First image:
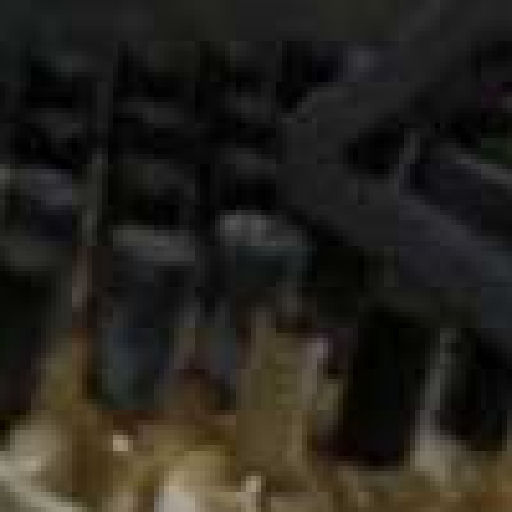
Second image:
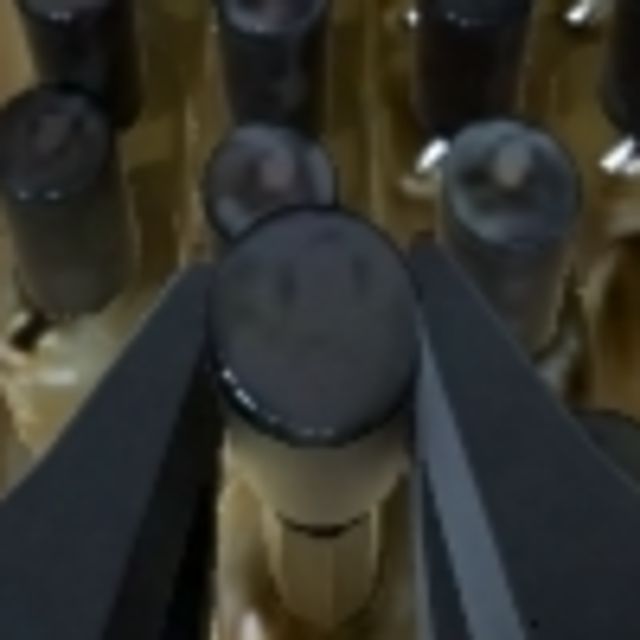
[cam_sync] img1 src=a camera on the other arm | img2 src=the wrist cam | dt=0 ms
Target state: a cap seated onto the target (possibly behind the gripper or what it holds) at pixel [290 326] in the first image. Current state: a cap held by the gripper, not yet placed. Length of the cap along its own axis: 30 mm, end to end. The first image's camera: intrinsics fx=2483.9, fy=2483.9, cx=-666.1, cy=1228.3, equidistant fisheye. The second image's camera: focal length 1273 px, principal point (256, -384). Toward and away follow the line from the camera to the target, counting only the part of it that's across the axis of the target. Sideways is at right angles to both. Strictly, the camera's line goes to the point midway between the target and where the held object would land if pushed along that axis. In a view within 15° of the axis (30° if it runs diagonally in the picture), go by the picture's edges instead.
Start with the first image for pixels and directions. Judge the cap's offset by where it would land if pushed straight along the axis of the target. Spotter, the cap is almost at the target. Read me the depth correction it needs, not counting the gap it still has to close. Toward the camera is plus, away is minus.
-1.4 mm
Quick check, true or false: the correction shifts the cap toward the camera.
False
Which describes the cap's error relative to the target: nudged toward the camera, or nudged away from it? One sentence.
It's nudged toward the camera.
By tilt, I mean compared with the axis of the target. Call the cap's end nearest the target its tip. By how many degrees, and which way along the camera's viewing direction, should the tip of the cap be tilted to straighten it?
5.1° toward the camera
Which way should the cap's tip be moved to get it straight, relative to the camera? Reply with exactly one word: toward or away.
toward
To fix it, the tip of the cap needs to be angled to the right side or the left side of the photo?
It needs to be angled to the right side.
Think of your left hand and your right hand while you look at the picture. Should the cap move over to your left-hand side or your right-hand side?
It should move over to the left-hand side.
